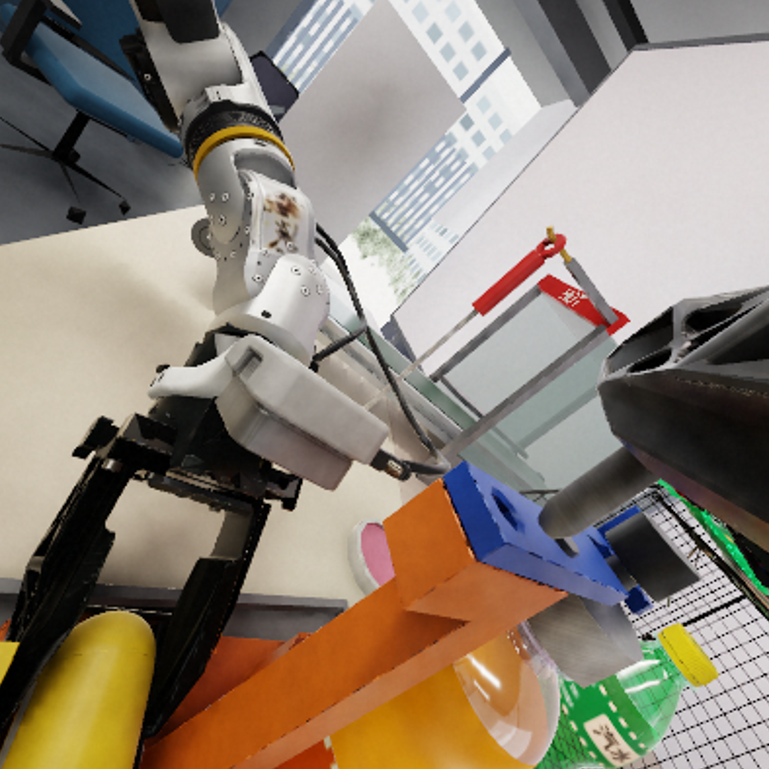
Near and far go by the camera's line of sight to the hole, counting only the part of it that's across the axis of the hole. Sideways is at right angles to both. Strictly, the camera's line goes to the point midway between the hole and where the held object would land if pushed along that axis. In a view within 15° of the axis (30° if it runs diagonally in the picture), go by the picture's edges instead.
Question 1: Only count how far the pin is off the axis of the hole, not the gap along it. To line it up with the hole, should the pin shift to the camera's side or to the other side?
the other side
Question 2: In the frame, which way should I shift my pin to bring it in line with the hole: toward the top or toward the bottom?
top
